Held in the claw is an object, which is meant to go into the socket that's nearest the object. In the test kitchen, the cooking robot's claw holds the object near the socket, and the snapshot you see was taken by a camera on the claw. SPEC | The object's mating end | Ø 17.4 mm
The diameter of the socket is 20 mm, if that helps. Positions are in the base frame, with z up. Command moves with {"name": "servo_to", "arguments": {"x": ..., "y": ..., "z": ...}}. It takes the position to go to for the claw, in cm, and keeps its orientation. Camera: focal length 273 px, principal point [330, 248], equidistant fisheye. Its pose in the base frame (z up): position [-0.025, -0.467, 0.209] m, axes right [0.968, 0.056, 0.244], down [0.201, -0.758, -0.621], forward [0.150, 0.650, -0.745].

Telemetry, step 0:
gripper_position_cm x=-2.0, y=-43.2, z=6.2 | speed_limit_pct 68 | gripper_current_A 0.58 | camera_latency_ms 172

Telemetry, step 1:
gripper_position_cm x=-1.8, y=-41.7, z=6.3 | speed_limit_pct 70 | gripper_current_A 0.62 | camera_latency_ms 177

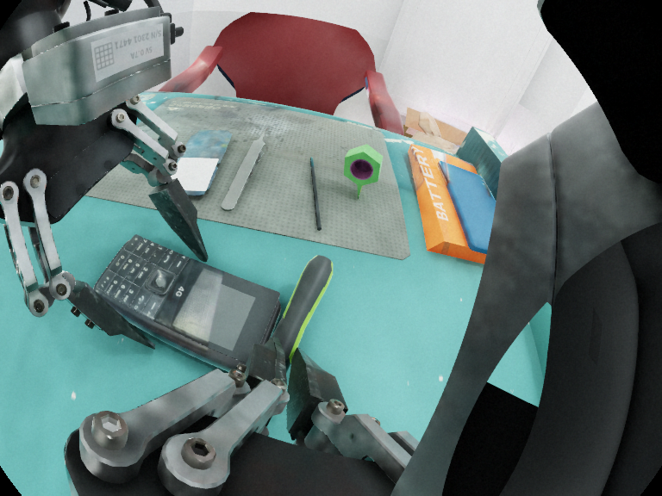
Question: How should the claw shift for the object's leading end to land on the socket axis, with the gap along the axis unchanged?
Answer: {"name": "servo_to", "arguments": {"x": -1.9, "y": -41.7, "z": 6.3}}
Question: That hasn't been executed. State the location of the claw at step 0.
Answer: x=-2.0, y=-43.2, z=6.2
